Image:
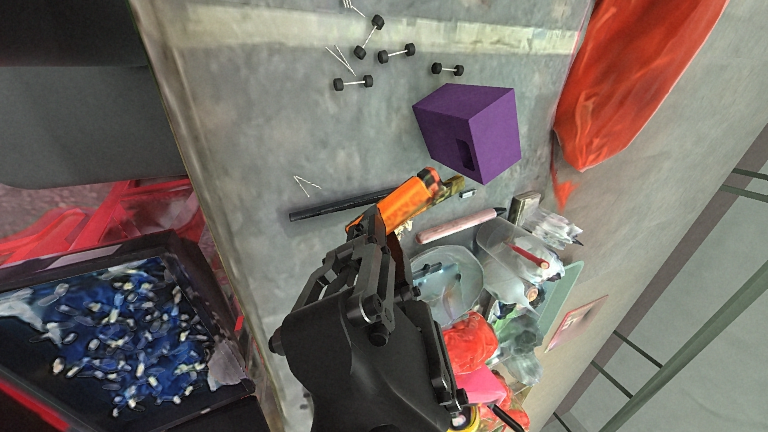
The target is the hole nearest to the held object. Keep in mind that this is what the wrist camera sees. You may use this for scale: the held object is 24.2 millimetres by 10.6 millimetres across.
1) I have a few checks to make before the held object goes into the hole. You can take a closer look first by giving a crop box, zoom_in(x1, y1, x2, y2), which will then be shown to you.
zoom_in(360, 110, 490, 240)
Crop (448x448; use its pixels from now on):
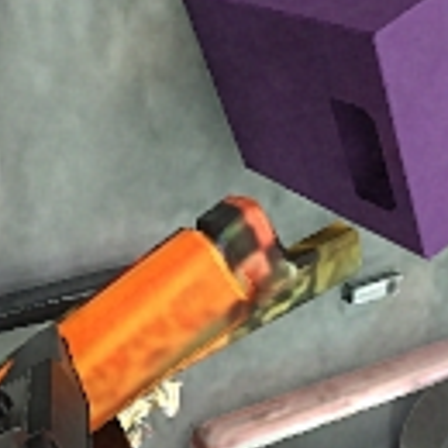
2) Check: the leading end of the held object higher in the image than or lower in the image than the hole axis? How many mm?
1.8 mm lower
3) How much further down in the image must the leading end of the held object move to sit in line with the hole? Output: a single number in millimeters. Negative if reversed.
-1.8
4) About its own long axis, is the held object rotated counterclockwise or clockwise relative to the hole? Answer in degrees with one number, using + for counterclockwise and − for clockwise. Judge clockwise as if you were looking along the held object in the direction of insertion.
18
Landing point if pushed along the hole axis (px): [369, 162]
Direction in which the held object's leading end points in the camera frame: [0.80, -0.60, 0.04]
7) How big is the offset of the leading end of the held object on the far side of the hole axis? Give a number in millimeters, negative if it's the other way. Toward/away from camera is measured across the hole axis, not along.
-0.7
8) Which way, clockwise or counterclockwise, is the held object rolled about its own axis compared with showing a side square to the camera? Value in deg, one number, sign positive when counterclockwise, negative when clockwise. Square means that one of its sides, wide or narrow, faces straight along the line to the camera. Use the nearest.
-20
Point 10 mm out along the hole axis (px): [329, 181]
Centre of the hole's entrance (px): [363, 157]
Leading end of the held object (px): [270, 233]
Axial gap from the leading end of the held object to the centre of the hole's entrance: 28.5 mm
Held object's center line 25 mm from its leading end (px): [182, 298]
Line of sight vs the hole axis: 63°
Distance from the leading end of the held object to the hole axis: 2.0 mm
